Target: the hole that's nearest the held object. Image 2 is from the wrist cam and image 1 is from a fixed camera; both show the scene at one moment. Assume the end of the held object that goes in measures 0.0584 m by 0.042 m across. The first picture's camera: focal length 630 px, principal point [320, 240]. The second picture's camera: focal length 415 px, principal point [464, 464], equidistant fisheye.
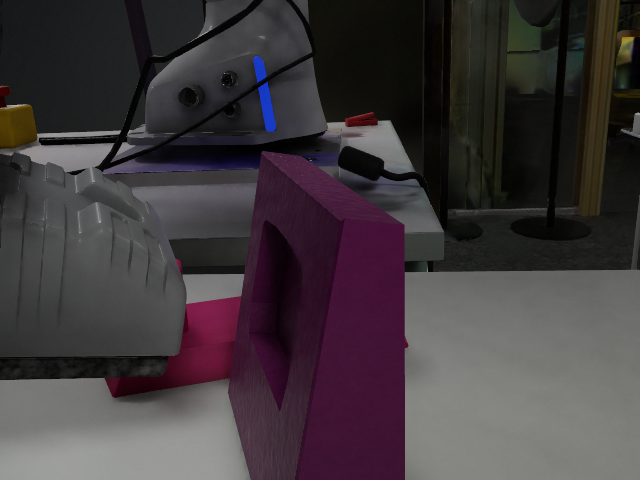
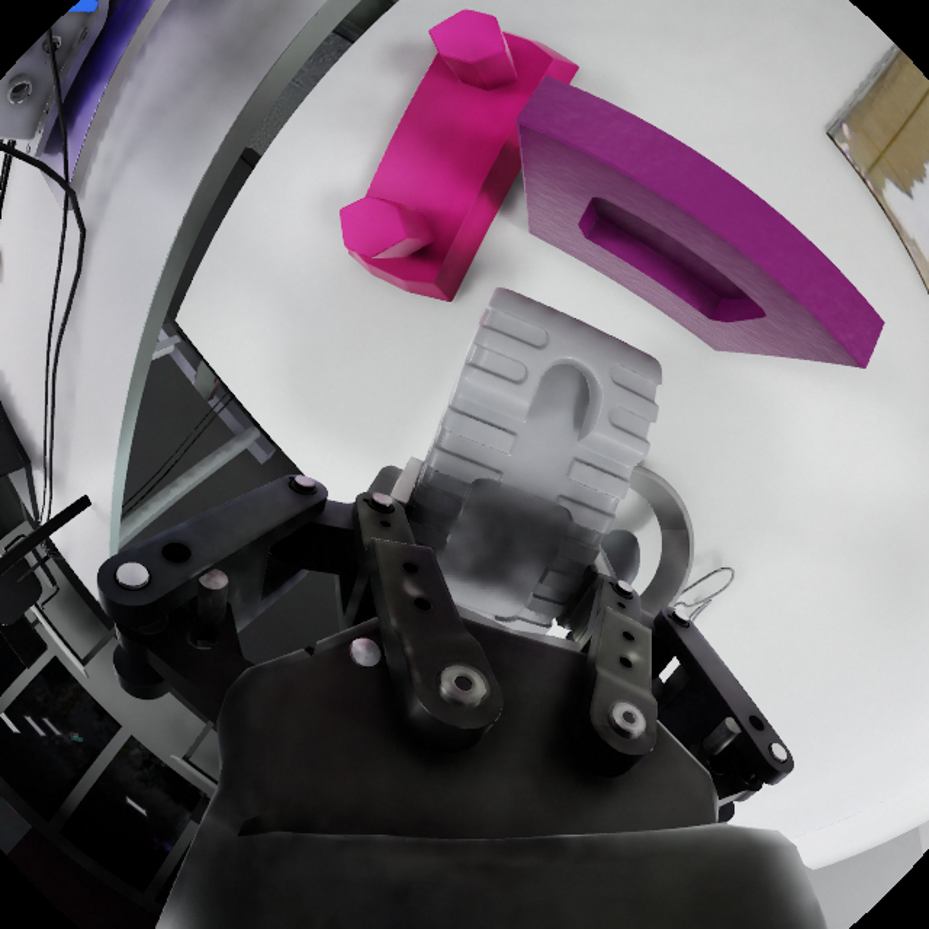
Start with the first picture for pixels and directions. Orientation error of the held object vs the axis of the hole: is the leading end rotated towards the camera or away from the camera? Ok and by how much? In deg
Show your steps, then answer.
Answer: If it were straight, the held object would be seen about 85° from end-on
It's seen about 79° from end-on
Its rear end leans 85 - 79 = 6° towards the camera, so its leading end points away from the camera
=> 6° away

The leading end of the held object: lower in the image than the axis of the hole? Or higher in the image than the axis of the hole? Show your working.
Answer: Leading end at [171, 280], hole at [271, 302]
Gap along the axis ≈ 32.3 mm
Pushed straight in, it lands at [263, 285]
Its miss has a component of 16.1 px up in the image
Scale that way ≈ 2.89 px/mm
Offset = 16.1 / 2.89 = 5.6 mm
=> higher

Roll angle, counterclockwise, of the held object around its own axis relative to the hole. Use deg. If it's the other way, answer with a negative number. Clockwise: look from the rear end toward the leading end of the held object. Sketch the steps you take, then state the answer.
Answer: Across its leading end, its midline runs from [166, 309] to [176, 249]
Matched to the hole, that would run from [167, 311] to [175, 248]
So it's rolled about 7° clockwise
=> -7

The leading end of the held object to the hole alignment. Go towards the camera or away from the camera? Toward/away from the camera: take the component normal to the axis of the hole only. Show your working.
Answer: The first picture: leading end at [171, 280], hole at [271, 302]
The second picture: leading end at [578, 321], hole at [667, 265]
Let g be the gap along the axis, d the offset away from the first picture's camera, and s the offset downward in the first picture
s ≈ -5.6 mm
In the first picture it looks 34.8 mm out along the axis: 0.97 g + 0.24 d = 34.8
In the second picture it looks -15.7 mm across the axis (right is positive): -0.98 d + 0.18 s = -15.7
Solving: g = 32.2 mm, d = 15.0 mm
=> towards
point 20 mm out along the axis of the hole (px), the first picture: [212, 299]
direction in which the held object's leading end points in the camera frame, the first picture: [0.91, 0.07, 0.41]
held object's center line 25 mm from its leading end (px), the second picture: [547, 392]
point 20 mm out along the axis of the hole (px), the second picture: [639, 315]
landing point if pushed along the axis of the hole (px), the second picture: [625, 238]
